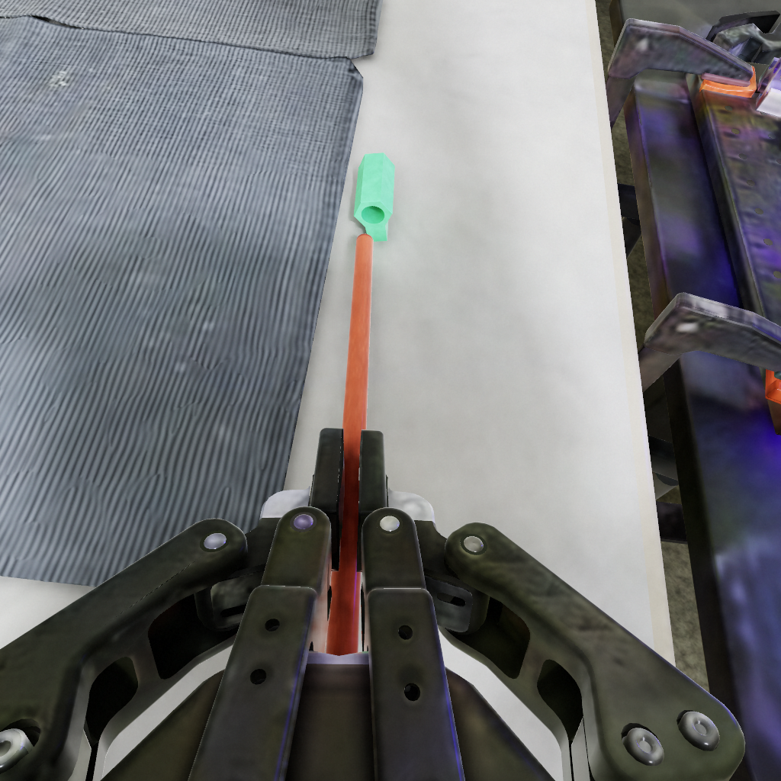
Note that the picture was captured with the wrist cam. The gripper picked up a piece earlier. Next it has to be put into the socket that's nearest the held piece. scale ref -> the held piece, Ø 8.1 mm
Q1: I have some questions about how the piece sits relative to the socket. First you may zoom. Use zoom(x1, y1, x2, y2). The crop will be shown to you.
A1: zoom(280, 150, 440, 310)
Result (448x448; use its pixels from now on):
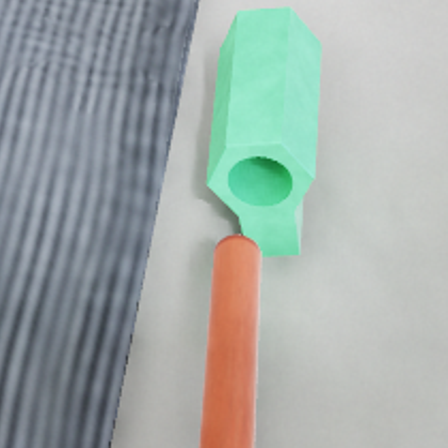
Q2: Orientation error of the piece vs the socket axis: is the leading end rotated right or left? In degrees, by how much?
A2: 1° left
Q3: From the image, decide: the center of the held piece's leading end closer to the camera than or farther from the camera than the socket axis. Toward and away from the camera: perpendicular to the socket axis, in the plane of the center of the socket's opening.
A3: closer
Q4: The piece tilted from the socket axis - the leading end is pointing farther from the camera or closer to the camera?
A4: farther
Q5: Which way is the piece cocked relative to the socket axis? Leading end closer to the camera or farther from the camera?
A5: farther
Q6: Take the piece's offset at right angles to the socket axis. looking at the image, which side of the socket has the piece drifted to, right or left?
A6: left
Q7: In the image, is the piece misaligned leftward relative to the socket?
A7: Yes
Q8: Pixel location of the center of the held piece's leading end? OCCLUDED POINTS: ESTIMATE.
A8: (237, 253)
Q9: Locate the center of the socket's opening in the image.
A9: (260, 182)
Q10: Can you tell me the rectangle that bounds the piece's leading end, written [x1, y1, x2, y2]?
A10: [213, 232, 261, 274]
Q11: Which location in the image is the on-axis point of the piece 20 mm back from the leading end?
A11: (233, 325)
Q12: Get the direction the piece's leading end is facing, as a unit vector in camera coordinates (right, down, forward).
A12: [0.00, -0.76, 0.66]
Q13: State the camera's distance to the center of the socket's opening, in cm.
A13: 27.7 cm
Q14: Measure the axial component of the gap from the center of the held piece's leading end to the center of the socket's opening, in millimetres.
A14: 22
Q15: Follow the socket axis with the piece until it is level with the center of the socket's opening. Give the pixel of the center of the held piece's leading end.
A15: (245, 157)
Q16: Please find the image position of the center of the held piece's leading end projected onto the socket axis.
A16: (253, 277)
